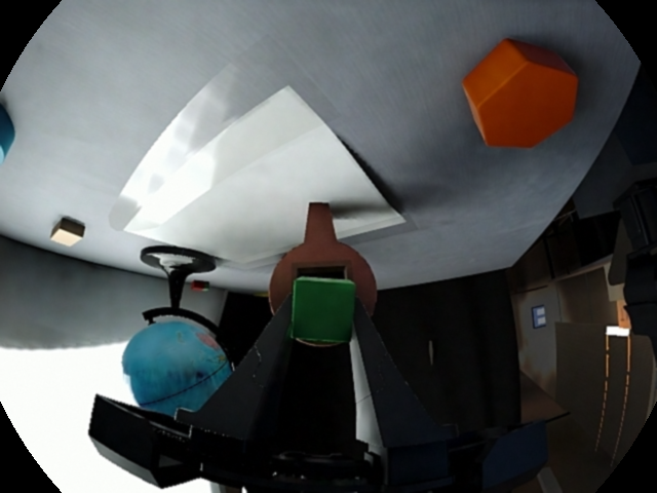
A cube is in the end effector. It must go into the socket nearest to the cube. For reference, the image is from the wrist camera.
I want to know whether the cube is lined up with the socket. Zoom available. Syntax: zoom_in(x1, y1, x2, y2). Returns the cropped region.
zoom_in(260, 230, 400, 370)
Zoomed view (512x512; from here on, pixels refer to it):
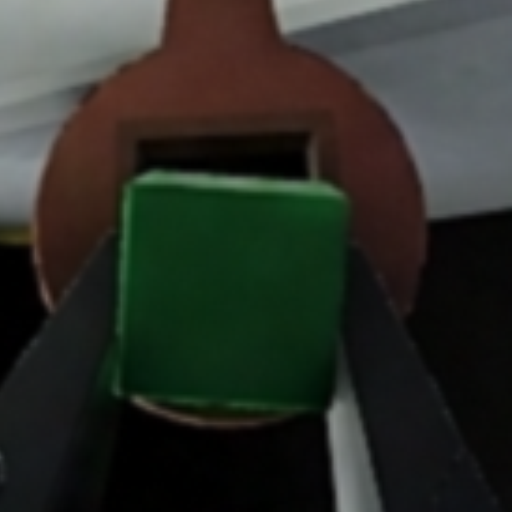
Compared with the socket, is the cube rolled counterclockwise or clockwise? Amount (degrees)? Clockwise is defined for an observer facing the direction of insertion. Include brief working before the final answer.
Across its leading end, its midline runs from [144, 259] to [324, 272]
Matched to the socket, that would run from [144, 270] to [324, 261]
So it's rolled about 7° clockwise
Answer: 7 deg clockwise
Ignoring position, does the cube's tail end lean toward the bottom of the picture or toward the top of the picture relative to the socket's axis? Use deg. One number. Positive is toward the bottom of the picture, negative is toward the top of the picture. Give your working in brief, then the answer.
Leading end at [234, 266]
20 mm back along its center line: [231, 290]
If it were straight, that would be at [233, 253]
The difference has a component of 36.7 px toward the bottom of the picture
At about 7.88 px/mm, that's 36.7 / 7.88 = 4.7 mm
Its tail end leans asin(4.7 / 20) = 14° that way, so its leading end points toward the top of the picture
Answer: 14
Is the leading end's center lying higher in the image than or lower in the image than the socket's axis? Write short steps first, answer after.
Leading end at [234, 266], socket at [229, 224]
Gap along the axis ≈ 7.6 mm
Pushed straight in, it lands at [234, 270]
Its miss has a component of 46.2 px toward the bottom of the picture
Scale that way ≈ 6.34 px/mm
Offset = 46.2 / 6.34 = 7.3 mm
Answer: Lower
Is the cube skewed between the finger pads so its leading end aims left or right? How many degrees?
0 deg
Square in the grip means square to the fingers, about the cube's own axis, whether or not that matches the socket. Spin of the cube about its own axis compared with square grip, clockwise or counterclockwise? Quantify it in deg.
1 deg clockwise
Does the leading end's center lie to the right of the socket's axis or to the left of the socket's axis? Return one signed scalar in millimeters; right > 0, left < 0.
0.8
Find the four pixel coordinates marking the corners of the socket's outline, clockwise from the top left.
[135, 138], [315, 130], [327, 311], [140, 320]
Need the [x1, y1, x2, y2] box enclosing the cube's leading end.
[139, 170, 330, 359]
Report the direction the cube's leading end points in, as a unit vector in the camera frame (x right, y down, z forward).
[0.00, 0.07, 1.00]
